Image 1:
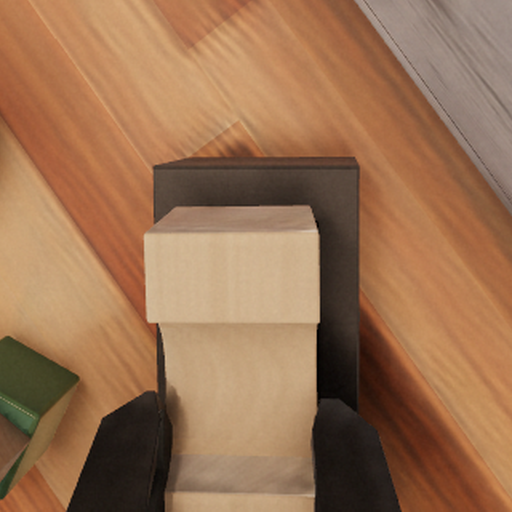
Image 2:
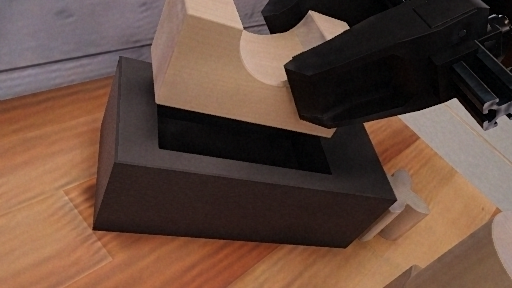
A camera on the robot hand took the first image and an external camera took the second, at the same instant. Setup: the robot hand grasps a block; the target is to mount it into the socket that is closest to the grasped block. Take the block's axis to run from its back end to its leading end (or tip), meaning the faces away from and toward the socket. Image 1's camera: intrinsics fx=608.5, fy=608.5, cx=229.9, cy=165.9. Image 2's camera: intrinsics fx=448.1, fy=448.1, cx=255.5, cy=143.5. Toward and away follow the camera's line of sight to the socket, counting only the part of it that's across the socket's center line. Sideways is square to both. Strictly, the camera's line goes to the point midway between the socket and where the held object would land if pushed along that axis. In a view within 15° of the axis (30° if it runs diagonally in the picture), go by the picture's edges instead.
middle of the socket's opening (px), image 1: (250, 352)
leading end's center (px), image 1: (245, 344)
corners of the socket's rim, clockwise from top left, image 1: (181, 218), (319, 220), (319, 487), (186, 475)
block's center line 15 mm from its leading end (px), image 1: (240, 373)
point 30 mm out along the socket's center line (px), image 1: (228, 410)
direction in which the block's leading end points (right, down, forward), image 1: [0.09, -0.08, 0.99]
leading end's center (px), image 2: (242, 94)
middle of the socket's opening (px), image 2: (245, 127)
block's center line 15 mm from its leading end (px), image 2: (260, 57)
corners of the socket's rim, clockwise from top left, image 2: (156, 79), (310, 112), (332, 175), (158, 148)
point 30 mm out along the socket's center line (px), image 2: (282, 63)
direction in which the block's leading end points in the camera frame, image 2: [-0.40, 0.71, 0.58]
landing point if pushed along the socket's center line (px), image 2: (227, 122)
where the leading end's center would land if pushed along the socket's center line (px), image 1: (253, 323)
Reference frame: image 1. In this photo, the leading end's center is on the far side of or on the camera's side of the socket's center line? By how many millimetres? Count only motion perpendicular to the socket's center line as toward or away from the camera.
6.9 mm to the camera's side
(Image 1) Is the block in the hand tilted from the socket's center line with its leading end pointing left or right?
left
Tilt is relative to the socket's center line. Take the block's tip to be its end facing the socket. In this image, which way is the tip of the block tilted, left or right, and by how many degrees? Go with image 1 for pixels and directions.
Left, 5 degrees
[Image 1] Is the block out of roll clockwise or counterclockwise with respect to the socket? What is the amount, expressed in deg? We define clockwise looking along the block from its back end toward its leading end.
1° counterclockwise
